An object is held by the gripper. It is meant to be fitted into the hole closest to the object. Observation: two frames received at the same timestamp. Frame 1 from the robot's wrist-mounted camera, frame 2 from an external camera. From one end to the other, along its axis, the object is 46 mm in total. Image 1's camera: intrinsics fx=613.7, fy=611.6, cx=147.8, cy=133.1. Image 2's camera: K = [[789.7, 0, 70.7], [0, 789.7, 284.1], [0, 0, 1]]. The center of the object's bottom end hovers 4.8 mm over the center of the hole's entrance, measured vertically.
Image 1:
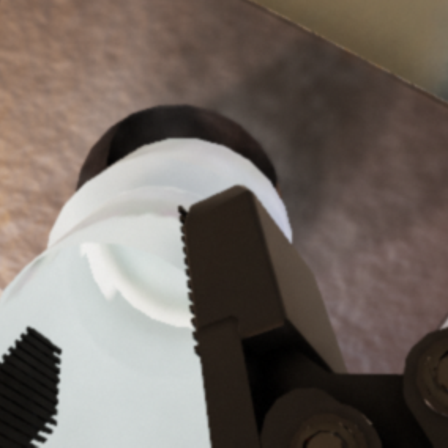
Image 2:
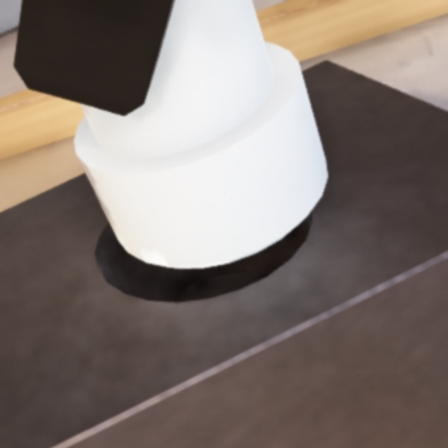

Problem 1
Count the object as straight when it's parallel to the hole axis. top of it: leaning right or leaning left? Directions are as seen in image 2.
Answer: left

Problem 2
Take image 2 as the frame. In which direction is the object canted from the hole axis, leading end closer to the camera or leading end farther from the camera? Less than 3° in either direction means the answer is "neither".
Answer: neither

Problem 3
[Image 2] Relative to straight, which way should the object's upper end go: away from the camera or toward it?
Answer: Its upper end should go away from the camera.

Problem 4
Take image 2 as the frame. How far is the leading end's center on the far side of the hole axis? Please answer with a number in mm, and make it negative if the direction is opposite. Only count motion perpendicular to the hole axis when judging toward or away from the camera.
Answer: -1
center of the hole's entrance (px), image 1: (175, 209)
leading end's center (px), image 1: (186, 240)
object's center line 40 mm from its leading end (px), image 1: (121, 354)
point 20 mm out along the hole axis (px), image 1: (159, 252)
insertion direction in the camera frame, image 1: [0.17, -0.21, 0.96]
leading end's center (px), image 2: (219, 202)
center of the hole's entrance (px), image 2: (198, 229)
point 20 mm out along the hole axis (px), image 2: (171, 132)
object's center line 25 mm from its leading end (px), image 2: (172, 76)
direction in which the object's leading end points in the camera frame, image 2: [0.40, 0.72, 0.57]
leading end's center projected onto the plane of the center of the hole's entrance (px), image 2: (225, 225)
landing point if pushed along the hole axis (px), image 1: (189, 230)

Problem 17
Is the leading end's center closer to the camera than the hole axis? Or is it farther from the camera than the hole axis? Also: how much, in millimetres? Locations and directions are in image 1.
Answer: farther, 3 mm

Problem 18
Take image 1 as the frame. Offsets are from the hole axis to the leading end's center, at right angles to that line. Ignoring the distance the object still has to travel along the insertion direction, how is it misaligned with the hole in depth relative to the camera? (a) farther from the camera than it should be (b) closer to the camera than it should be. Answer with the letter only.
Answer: a

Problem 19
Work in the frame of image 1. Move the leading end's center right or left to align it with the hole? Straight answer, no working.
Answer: left

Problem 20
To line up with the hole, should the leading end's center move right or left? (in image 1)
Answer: left
